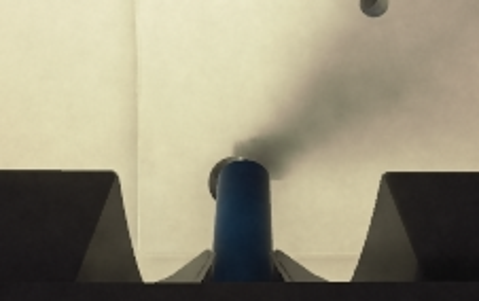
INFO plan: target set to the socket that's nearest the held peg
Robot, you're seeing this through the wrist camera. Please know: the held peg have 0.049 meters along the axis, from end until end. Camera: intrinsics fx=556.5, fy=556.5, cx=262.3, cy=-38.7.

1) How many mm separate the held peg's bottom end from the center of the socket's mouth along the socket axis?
5.3 mm
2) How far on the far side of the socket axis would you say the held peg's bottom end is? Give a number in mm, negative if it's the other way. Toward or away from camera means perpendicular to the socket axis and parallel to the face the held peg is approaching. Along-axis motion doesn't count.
-3.8
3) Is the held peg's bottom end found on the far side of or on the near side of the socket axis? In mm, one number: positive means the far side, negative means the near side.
-3.8
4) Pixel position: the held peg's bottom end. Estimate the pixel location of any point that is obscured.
(244, 179)
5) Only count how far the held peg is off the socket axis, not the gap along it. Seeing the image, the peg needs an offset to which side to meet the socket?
The left
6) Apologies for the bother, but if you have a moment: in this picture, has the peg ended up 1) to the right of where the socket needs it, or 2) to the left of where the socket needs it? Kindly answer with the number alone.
1
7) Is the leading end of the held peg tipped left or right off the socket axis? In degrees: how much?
right, 1 degree
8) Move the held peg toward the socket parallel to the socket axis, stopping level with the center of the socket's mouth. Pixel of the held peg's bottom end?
(243, 171)
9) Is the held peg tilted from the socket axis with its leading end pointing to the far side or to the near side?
near side
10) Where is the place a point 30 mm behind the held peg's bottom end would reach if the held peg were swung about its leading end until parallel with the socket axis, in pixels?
(244, 236)
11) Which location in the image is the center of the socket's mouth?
(232, 182)
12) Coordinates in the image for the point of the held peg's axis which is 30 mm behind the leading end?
(242, 260)
